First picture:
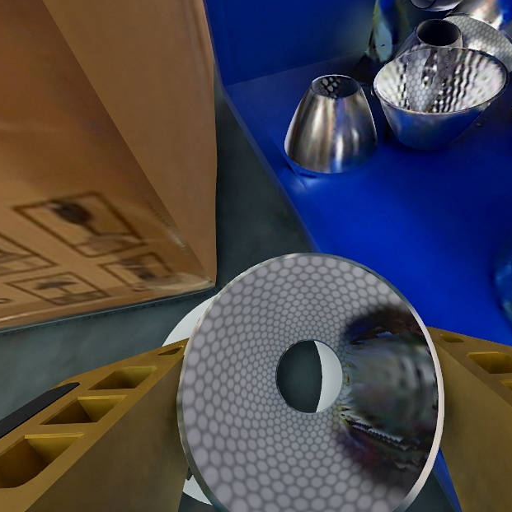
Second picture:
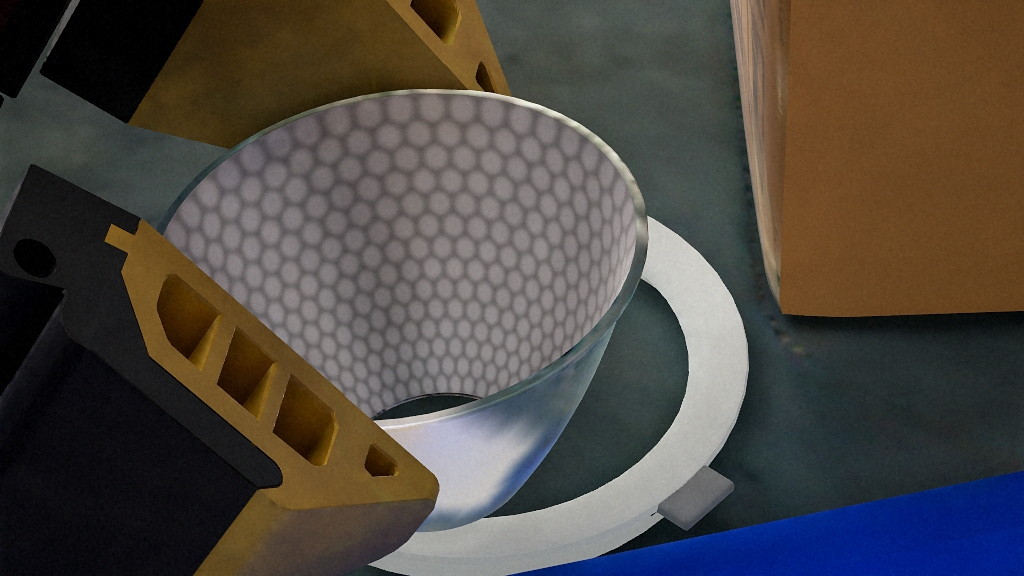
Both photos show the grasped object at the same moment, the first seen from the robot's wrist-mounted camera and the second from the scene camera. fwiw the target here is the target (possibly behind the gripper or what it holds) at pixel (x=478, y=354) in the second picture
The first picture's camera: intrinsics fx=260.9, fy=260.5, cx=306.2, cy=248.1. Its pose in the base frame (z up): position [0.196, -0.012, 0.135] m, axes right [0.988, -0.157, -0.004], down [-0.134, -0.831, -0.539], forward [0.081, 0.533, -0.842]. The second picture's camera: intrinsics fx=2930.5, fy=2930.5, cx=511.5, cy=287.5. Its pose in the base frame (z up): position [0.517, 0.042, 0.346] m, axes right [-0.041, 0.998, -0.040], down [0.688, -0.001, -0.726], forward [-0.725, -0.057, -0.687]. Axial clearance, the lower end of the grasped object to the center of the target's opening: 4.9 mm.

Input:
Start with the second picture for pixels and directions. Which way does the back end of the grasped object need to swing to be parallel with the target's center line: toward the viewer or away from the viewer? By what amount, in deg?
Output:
toward, 1°
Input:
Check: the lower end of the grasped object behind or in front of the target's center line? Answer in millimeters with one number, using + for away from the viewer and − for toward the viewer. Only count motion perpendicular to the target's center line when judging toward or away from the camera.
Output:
-28
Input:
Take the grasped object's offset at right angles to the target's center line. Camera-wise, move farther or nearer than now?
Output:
Farther
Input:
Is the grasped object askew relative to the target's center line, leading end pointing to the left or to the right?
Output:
right
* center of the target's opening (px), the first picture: (246, 374)
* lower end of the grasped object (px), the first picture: (309, 374)
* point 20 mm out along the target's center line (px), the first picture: (236, 367)
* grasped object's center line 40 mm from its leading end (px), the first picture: (309, 369)
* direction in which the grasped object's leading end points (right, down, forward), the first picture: [0.01, 0.47, 0.88]
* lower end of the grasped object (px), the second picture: (434, 459)
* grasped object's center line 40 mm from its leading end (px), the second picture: (398, 273)
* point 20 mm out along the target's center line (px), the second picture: (472, 267)
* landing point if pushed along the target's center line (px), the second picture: (436, 480)
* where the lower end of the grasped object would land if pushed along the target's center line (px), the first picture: (309, 375)
